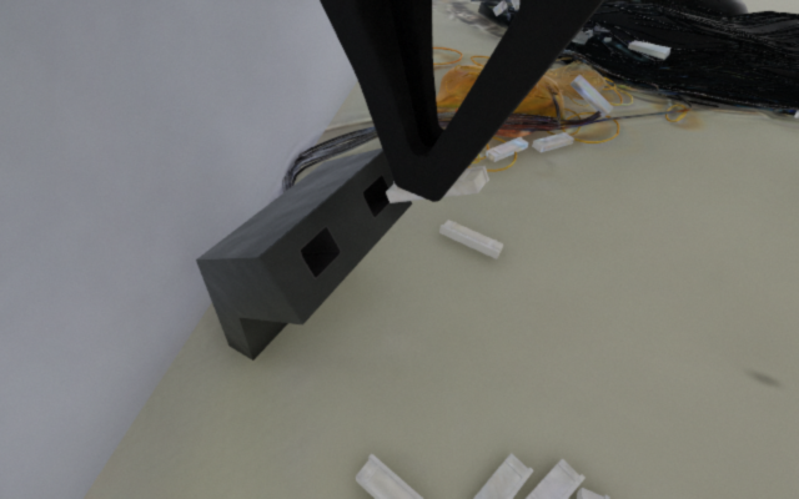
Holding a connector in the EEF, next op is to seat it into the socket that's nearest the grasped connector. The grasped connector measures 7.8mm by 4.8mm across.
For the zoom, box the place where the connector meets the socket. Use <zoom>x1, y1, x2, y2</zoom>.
<zoom>300, 120, 470, 290</zoom>
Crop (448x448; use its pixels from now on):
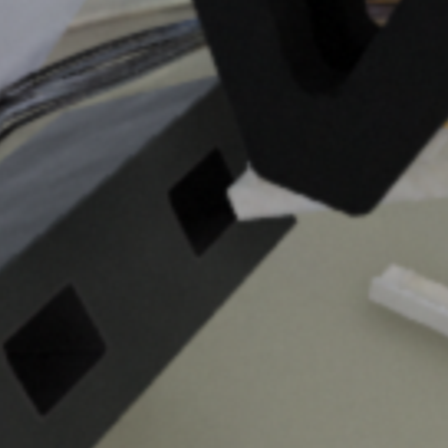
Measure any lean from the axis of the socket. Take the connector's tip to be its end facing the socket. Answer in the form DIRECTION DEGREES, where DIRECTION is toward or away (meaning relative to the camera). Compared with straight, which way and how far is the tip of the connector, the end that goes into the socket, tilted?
toward 3
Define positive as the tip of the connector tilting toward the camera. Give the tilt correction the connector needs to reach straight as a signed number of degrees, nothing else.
-3
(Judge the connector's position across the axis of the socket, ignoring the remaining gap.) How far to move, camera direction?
3.7 mm away from the camera.
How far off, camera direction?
3.7 mm too close to the camera.
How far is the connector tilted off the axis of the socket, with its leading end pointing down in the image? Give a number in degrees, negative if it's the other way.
-1
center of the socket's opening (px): (207, 201)
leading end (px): (242, 188)
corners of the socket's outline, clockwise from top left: (164, 194), (217, 145), (246, 208), (197, 259)
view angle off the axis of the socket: 49°
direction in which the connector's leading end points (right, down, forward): [-0.81, 0.03, 0.58]
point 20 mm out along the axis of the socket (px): (335, 182)
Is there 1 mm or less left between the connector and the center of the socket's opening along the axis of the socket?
no
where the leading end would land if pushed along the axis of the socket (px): (187, 197)
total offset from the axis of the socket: 3.8 mm
